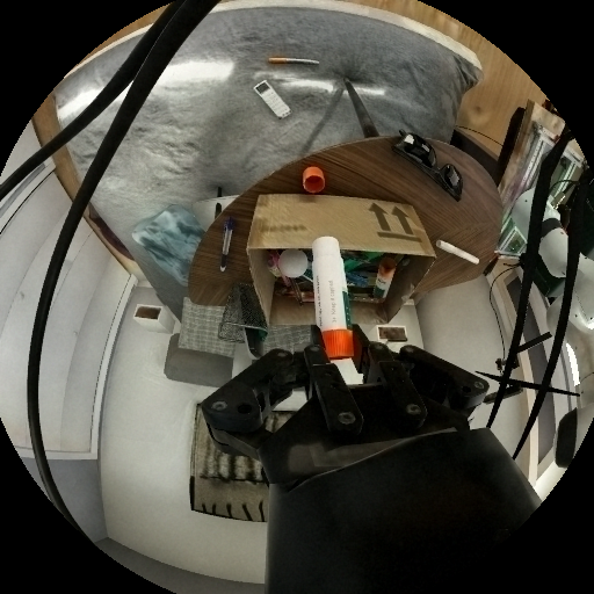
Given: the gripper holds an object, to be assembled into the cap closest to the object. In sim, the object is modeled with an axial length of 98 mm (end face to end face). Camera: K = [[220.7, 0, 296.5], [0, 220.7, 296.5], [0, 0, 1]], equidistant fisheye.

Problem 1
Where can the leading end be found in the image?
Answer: [325, 244]
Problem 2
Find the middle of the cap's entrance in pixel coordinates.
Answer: [314, 184]
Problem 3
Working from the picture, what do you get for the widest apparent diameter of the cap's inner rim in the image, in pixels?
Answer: 20 px
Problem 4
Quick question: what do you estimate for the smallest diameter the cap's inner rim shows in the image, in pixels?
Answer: 16 px
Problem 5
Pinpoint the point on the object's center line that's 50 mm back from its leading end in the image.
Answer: [331, 296]
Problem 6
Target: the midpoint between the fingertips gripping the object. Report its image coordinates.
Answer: [333, 335]
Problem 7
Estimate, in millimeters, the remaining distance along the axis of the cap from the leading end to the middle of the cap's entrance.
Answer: Can't tell exactly at this size: about 85 to 114 mm. A closer look would settle it.
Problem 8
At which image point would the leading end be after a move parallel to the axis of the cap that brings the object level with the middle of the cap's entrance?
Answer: [317, 185]
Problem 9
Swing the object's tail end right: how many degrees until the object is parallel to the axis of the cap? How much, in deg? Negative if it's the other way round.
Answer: -0.4
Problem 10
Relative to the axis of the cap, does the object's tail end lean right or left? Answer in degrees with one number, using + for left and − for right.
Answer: -0.4
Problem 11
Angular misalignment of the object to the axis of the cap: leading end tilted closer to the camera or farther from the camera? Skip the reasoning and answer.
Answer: Closer
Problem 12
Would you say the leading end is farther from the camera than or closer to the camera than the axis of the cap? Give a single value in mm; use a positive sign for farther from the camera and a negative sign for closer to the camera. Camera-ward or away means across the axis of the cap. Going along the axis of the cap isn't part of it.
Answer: 1.9
